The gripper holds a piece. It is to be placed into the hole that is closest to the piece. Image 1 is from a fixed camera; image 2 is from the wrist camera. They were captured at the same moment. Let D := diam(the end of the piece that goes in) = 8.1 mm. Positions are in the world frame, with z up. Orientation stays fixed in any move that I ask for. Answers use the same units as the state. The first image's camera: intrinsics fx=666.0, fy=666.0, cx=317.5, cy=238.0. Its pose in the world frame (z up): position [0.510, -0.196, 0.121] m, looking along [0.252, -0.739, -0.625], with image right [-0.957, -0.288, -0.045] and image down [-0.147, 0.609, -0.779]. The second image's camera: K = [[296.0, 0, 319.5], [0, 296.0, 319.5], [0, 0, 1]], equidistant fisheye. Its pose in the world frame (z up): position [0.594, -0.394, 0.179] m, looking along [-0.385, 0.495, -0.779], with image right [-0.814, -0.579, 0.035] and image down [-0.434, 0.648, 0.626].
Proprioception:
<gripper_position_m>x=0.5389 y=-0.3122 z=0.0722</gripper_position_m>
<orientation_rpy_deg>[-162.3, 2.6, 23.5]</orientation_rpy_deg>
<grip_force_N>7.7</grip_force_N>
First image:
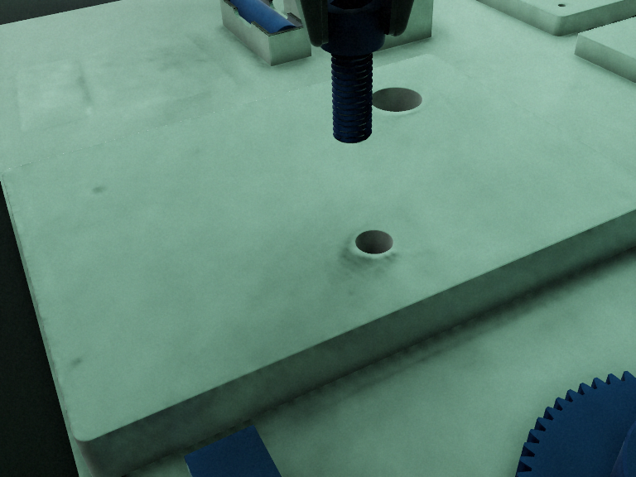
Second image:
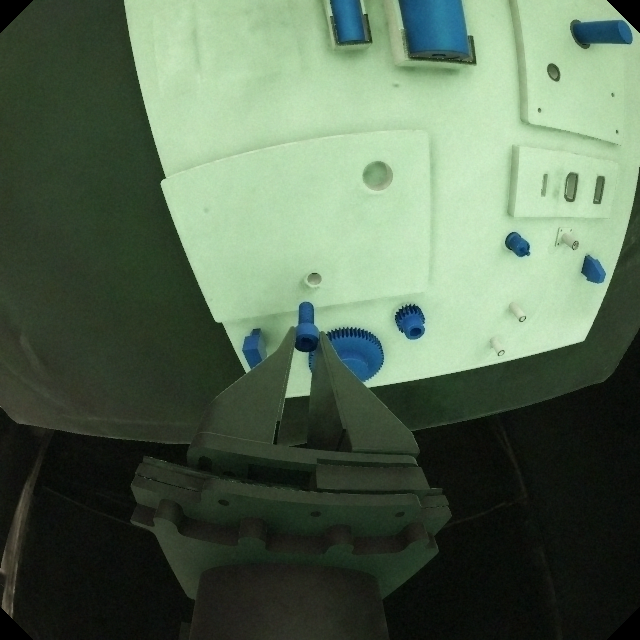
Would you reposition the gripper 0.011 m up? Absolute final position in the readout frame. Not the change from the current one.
x=0.5389 y=-0.3122 z=0.0832
